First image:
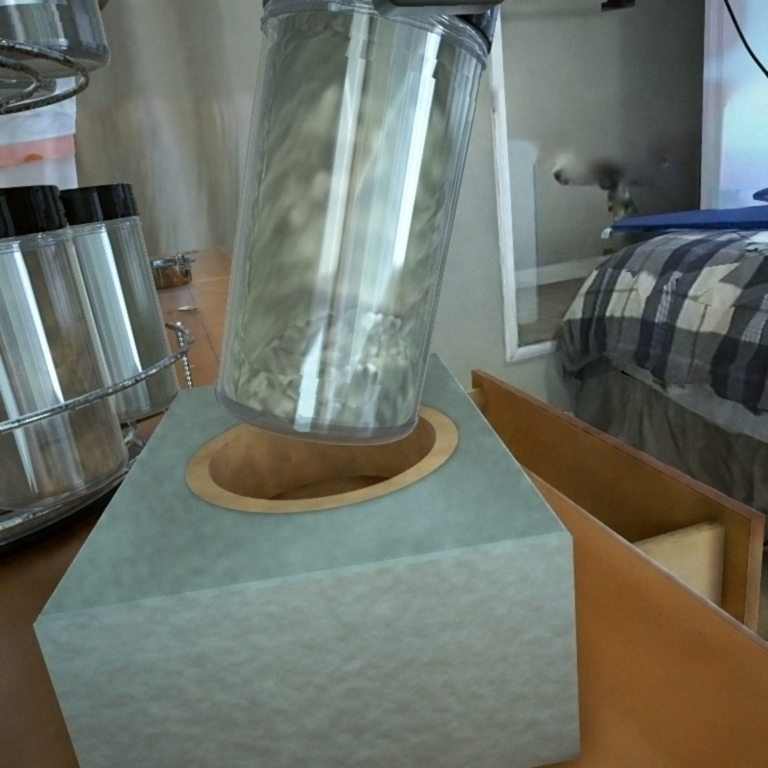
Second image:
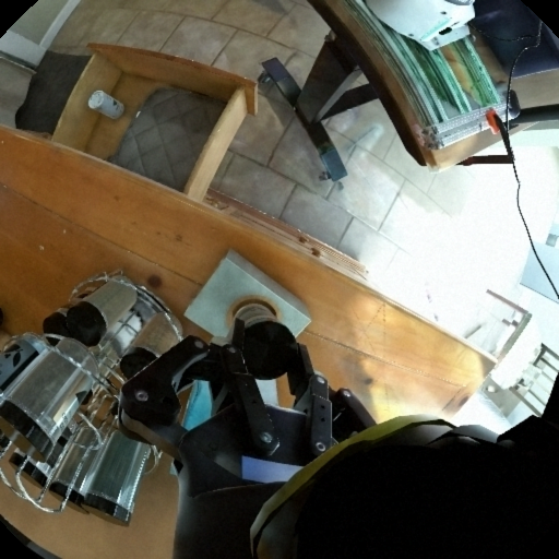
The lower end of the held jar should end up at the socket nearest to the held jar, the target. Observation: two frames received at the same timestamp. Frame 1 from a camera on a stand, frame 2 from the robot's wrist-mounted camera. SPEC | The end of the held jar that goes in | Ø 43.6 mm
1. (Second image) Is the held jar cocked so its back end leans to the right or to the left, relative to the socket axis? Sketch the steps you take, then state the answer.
Leading end at (253, 324)
50 mm back along its center line: (259, 337)
If it were straight, that would be at (253, 352)
The difference has a component of 6.5 px to the right
At about 1.18 px/mm, that's 6.5 / 1.18 = 5.5 mm
Its back end leans asin(5.5 / 50) = 6° that way, so its leading end points to the left
Answer: Right
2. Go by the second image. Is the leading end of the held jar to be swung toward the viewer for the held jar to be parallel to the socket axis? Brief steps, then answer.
Leading end at (253, 324)
50 mm back along its center line: (259, 337)
If it were straight, that would be at (253, 352)
The difference has a component of 14.0 px toward the viewer
At about 0.97 px/mm, that's 14.0 / 0.97 = 14.4 mm
Its back end leans asin(14.4 / 50) = 17° that way, so its leading end points away from the viewer
Answer: Yes
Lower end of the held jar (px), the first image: (315, 415)
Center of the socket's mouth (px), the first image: (323, 445)
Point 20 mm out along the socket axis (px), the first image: (309, 357)
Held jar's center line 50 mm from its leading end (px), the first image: (354, 176)
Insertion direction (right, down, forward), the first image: [0.12, 0.95, 0.30]
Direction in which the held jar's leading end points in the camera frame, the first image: [-0.17, 0.97, 0.19]
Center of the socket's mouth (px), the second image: (254, 320)
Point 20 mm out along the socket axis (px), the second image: (253, 330)
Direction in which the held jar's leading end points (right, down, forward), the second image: [-0.20, -0.05, 0.98]
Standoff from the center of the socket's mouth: 7.1 mm
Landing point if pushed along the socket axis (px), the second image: (253, 320)
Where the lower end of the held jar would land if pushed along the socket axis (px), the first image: (320, 446)
